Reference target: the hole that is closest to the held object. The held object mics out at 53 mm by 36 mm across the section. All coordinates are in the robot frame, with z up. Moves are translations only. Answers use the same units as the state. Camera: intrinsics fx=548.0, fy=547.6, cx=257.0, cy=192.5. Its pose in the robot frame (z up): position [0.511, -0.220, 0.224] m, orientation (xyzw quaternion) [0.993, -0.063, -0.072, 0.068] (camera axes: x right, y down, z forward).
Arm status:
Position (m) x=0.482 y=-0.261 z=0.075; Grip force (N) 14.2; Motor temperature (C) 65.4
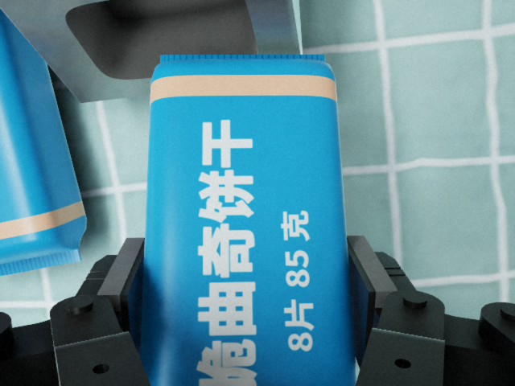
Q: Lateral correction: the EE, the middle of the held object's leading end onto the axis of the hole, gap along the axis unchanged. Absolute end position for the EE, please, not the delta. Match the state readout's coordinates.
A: x=0.460 y=-0.256 z=0.081
